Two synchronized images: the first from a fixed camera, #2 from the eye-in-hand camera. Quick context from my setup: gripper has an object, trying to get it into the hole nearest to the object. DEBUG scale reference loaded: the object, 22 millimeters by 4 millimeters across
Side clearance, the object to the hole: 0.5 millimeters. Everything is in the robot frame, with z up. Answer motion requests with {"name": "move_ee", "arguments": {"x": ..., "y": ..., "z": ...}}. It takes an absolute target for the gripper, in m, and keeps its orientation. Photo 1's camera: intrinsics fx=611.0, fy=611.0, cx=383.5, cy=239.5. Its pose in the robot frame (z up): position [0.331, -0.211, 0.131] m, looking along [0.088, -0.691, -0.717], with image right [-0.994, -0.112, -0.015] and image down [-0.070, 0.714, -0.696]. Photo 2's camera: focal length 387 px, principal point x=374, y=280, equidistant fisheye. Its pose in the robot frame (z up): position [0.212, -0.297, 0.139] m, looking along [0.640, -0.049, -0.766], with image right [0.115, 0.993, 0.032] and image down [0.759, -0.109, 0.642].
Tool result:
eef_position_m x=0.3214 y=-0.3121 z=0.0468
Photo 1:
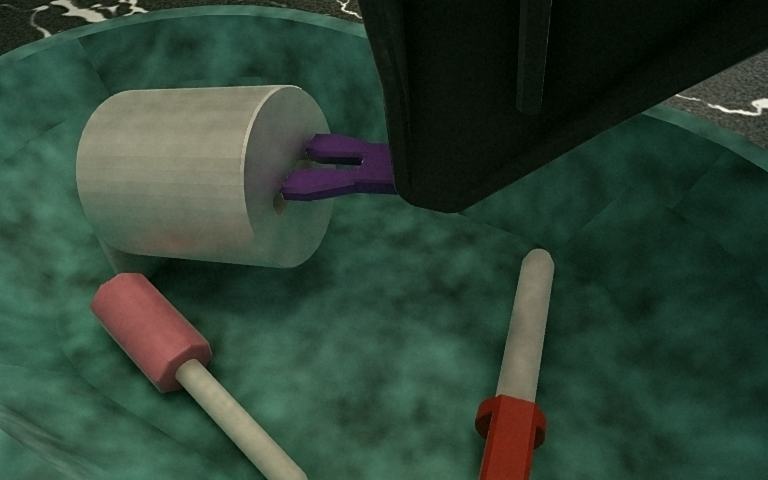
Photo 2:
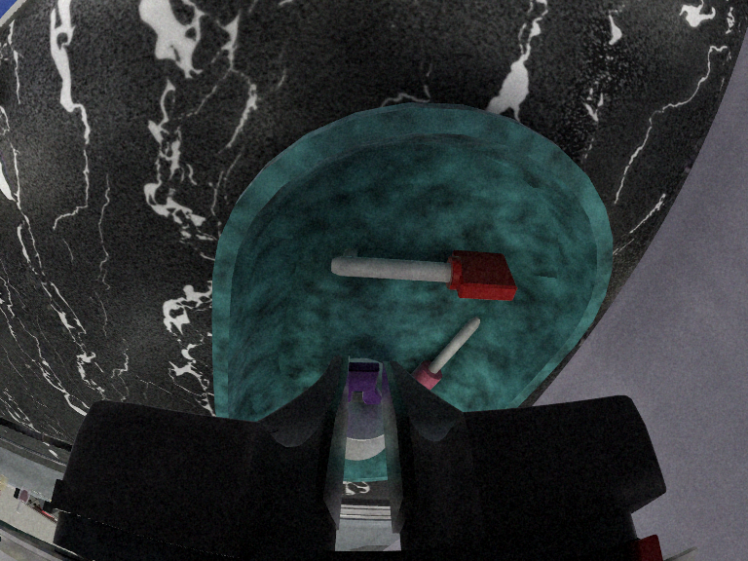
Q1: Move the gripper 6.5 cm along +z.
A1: {"name": "move_ee", "arguments": {"x": 0.3214, "y": -0.3121, "z": 0.1118}}
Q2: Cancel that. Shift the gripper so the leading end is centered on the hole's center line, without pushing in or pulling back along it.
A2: {"name": "move_ee", "arguments": {"x": 0.3214, "y": -0.3100, "z": 0.0447}}
